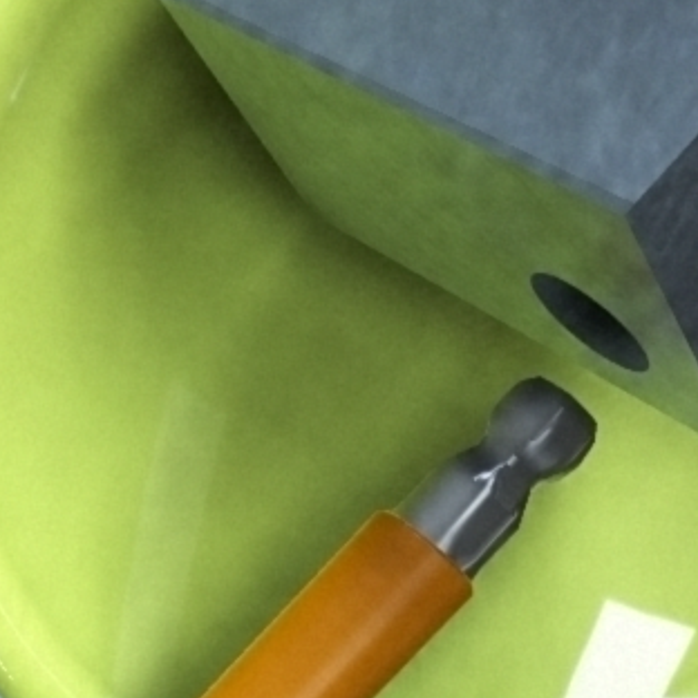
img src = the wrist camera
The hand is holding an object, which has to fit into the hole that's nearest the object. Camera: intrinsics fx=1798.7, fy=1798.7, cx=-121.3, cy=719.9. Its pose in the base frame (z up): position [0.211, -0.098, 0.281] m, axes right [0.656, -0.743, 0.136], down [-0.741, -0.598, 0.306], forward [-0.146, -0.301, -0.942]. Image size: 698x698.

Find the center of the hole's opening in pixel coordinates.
(589, 322)
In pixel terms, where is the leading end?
(567, 402)
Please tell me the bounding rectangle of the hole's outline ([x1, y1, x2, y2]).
[530, 272, 649, 371]
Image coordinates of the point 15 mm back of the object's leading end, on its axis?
(388, 590)
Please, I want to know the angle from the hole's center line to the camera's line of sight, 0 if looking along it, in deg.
75 degrees
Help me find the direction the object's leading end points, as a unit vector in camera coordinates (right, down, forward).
[0.67, -0.73, -0.15]
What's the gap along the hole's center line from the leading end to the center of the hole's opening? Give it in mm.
2.4 mm
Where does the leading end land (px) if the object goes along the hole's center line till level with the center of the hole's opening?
(597, 370)
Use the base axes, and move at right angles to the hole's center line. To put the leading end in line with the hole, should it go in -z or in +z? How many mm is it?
+z, 5.2 mm
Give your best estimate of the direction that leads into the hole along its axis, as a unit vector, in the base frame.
[1.00, 0.00, 0.00]
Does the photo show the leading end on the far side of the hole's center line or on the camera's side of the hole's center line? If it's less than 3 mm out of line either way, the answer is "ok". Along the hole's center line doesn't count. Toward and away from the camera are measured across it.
far side
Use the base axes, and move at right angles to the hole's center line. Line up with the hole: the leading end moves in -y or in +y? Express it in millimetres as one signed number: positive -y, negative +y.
-5.0
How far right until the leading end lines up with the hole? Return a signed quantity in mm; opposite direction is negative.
-2.2
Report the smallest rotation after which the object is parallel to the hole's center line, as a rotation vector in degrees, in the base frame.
[0, 1, 1]
